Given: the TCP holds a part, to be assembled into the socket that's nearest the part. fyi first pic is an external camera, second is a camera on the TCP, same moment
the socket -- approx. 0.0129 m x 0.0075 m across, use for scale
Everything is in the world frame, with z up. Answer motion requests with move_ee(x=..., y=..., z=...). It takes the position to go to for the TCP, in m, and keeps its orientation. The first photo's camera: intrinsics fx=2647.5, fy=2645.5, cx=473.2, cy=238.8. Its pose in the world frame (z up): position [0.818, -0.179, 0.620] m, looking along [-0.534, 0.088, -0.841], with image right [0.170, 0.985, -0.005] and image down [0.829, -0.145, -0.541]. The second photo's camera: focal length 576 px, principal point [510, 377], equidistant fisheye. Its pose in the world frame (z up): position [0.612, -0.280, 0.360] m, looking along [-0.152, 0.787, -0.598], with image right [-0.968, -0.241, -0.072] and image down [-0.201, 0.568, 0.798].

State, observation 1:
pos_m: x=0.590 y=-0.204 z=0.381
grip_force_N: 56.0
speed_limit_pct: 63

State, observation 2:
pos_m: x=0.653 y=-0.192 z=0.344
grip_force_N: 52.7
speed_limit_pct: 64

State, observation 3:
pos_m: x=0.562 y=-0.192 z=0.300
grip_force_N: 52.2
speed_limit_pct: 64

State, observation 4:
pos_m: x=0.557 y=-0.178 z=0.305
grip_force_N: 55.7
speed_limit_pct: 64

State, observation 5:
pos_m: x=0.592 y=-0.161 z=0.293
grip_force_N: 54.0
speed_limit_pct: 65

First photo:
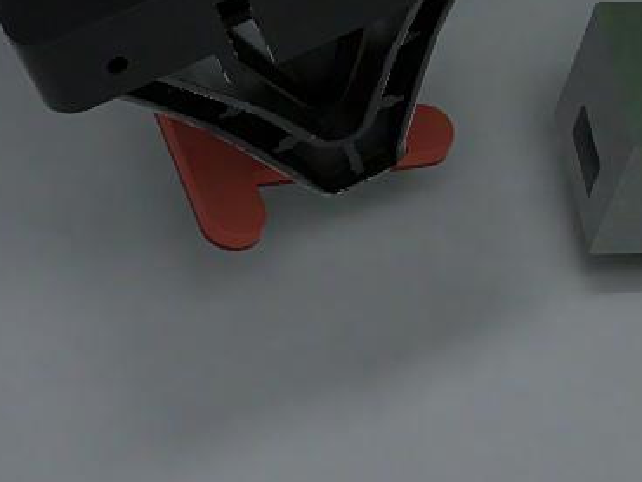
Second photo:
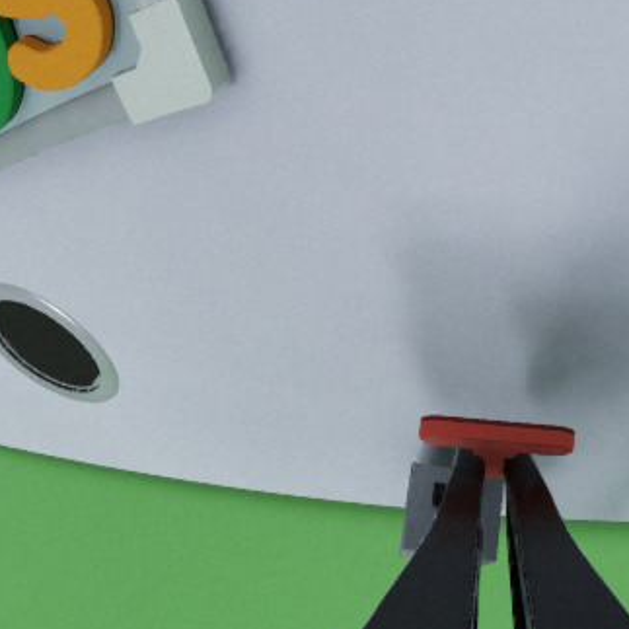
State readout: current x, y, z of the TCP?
x=0.592 y=-0.161 z=0.293
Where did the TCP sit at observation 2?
x=0.653 y=-0.192 z=0.344
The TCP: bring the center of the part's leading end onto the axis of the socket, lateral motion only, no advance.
move_ee(x=0.599, y=-0.160, z=0.298)
